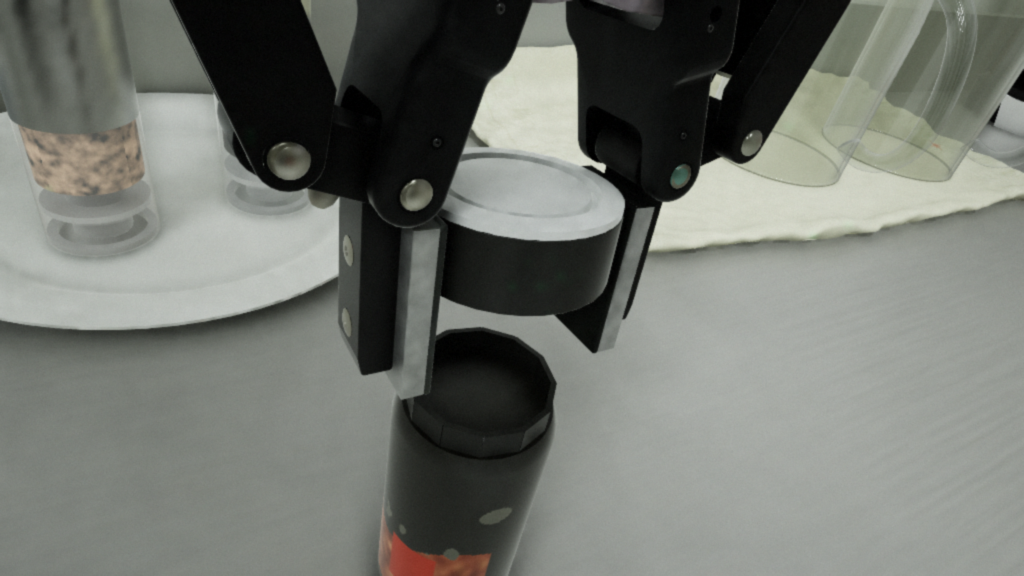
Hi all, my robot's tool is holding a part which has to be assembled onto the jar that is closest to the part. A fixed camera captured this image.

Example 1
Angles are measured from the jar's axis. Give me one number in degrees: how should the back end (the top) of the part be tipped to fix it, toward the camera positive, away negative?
+6.4°
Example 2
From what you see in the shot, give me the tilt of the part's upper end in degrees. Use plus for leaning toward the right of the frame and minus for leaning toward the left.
-2.9°
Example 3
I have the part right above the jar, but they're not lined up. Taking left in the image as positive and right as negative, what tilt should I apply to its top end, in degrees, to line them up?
-2.9°
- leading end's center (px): (506, 260)
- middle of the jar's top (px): (482, 376)
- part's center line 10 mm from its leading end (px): (513, 215)
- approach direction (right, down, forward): [-0.18, 0.79, 0.59]
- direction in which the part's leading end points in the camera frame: [-0.14, 0.86, 0.50]
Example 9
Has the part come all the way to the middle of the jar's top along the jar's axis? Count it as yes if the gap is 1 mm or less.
no
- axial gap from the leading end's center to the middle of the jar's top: 0.0340 m
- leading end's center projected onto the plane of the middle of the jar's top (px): (481, 377)
